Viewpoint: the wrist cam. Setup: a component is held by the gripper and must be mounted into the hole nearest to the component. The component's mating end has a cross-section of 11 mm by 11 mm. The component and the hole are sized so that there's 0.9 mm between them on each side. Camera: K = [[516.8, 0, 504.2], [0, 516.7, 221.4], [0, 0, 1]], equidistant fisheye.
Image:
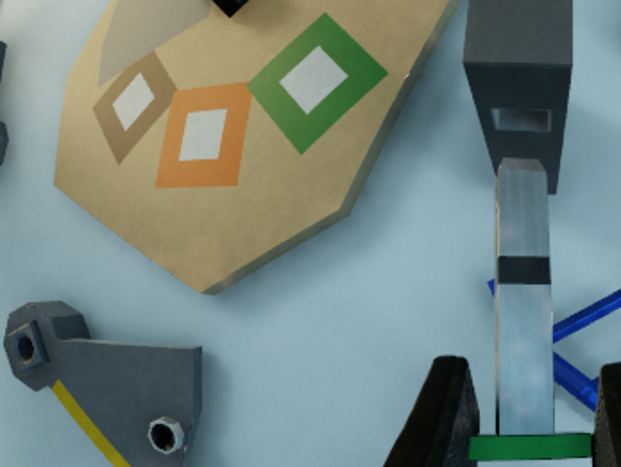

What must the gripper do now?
Swing the component's tail end 4° to the left and 11° further from the camera, pivoting on its leading end. Turn it 8° anticlockwise, as seen from its tail end. Move the component 2.5 mm nearer to the camera. Then guide it straight in.
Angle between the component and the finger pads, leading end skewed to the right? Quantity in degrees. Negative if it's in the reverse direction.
-1
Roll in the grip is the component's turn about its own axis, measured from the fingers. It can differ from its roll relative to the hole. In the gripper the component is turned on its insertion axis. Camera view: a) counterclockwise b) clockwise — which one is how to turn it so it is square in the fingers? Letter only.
a
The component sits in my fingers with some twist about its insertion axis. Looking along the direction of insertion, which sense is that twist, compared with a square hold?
Clockwise
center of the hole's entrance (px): (521, 120)
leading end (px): (519, 166)
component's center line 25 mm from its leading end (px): (521, 268)
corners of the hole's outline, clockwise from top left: (492, 109), (549, 110), (548, 131), (497, 129)
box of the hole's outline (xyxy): [492, 109, 549, 131]
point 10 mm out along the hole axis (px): (519, 160)
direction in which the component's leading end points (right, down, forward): [-0.01, -0.93, 0.37]
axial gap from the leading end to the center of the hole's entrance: 10.6 mm
